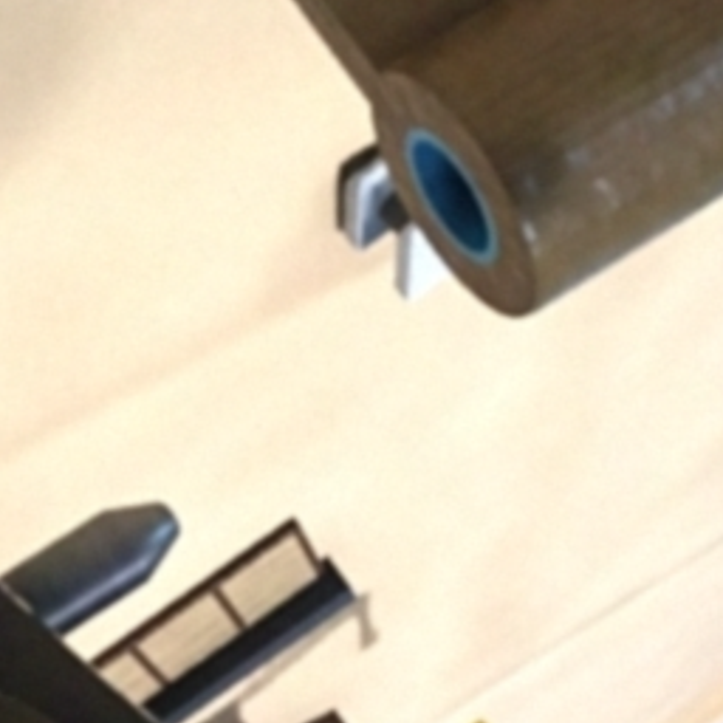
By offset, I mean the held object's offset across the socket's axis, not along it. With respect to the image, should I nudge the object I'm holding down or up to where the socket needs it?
up
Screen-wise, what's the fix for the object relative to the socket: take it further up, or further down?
Take it further up on the screen.
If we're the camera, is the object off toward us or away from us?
toward us
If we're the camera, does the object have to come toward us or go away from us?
away from us
